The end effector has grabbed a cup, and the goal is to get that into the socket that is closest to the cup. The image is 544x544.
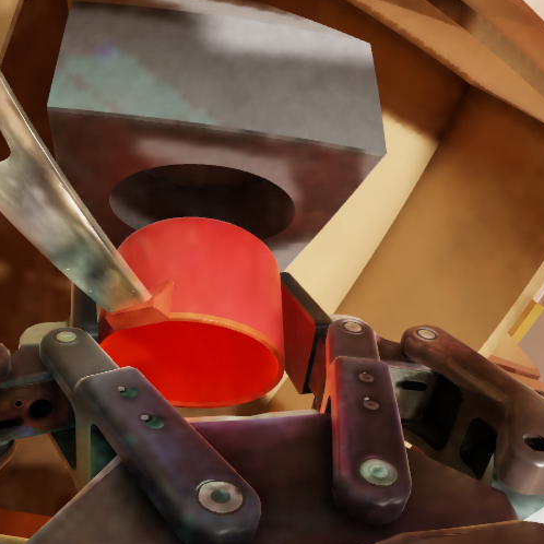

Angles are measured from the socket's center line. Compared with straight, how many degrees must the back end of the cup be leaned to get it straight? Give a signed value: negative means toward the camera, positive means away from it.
+18°

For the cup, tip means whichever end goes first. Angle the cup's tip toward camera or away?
toward

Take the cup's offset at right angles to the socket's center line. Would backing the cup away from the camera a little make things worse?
Yes

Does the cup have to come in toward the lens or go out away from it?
in

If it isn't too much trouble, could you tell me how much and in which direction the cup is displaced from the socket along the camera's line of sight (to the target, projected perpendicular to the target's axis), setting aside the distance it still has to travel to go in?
17 mm away from the camera
